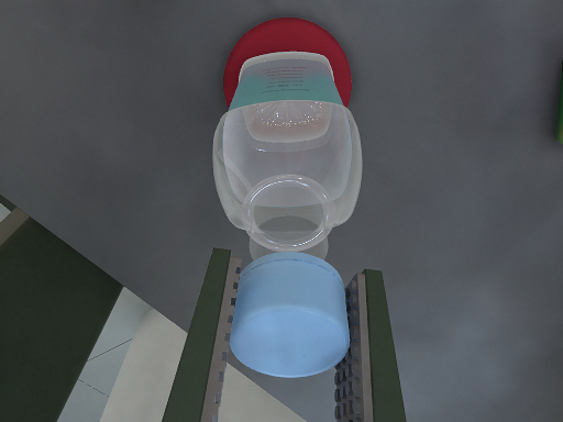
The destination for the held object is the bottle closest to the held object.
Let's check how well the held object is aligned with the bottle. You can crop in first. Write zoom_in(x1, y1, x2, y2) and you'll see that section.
zoom_in(170, 112, 480, 422)
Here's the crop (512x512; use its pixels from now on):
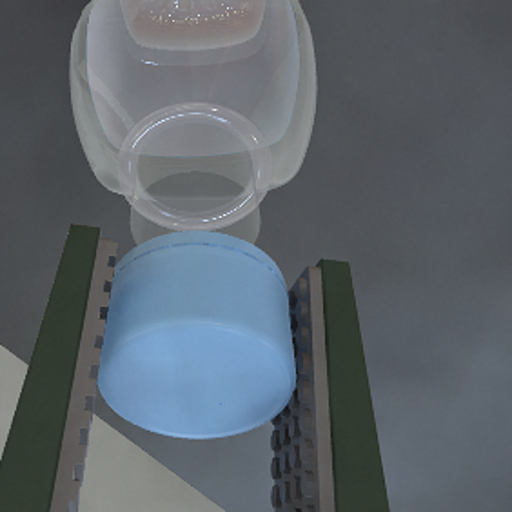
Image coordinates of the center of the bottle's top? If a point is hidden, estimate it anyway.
(194,173)
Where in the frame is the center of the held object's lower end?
(197,294)
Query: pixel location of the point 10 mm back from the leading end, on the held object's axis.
(196,341)
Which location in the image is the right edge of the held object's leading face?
(286,295)
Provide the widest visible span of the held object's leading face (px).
177 px
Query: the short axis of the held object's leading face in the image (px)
119 px
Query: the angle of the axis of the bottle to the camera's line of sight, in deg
35°
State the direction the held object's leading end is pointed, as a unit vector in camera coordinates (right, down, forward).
[0.03, -0.60, 0.80]
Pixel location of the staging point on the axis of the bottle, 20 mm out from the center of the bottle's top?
(195,234)
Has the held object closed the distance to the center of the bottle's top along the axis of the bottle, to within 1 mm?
No
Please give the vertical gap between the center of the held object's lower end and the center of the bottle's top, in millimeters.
30.3 mm
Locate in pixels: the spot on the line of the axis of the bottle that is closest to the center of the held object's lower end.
(195,274)
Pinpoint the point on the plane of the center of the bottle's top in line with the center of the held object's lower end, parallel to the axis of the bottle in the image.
(195,191)
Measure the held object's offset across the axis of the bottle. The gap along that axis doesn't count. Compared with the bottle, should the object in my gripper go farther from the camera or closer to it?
It should go closer to the camera.
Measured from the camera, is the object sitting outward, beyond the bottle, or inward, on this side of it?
Outward
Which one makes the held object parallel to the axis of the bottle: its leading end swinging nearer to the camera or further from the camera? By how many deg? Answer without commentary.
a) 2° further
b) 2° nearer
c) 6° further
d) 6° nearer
a
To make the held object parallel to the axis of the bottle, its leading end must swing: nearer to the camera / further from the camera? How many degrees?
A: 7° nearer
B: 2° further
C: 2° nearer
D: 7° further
B
